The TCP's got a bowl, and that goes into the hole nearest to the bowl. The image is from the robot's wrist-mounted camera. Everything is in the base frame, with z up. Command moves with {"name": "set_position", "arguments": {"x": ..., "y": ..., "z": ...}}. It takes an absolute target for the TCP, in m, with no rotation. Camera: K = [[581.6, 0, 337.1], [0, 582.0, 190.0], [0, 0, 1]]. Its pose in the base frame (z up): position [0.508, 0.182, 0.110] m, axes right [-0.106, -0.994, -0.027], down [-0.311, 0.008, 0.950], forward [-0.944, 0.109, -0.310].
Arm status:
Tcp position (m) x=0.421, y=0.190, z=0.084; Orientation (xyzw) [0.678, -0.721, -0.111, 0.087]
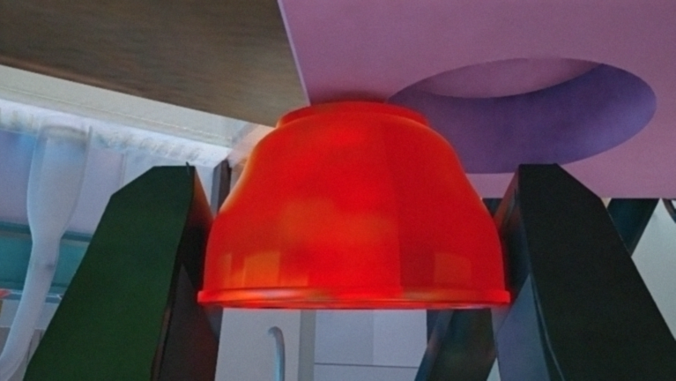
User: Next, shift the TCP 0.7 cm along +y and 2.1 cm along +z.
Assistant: {"name": "set_position", "arguments": {"x": 0.421, "y": 0.197, "z": 0.105}}
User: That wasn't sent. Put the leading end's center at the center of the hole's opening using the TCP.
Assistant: {"name": "set_position", "arguments": {"x": 0.417, "y": 0.165, "z": 0.083}}
